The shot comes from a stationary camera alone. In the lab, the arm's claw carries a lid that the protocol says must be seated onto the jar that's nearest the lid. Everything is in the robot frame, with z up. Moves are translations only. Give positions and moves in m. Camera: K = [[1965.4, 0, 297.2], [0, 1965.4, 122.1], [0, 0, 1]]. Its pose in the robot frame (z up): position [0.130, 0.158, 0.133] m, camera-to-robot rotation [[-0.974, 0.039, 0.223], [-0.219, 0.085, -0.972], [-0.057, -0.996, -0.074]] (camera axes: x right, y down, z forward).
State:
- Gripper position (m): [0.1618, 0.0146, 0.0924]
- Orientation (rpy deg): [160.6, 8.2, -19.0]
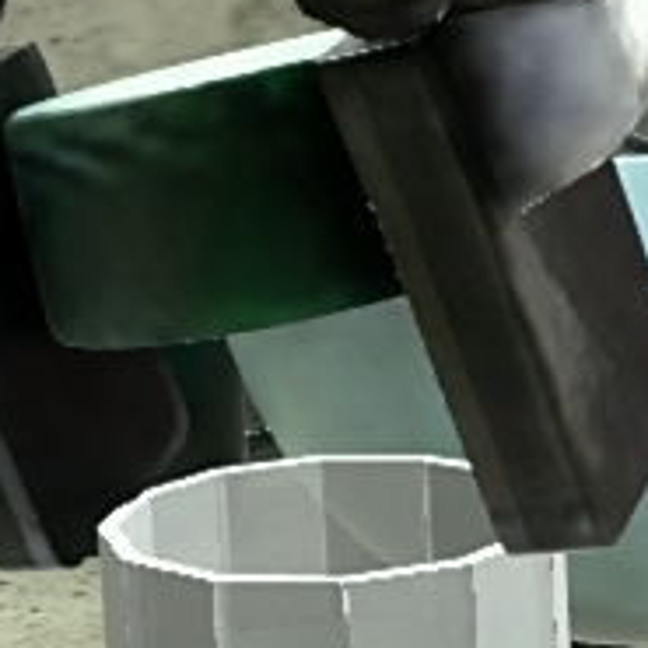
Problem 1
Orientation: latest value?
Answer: [160.6, 8.2, -19.0]
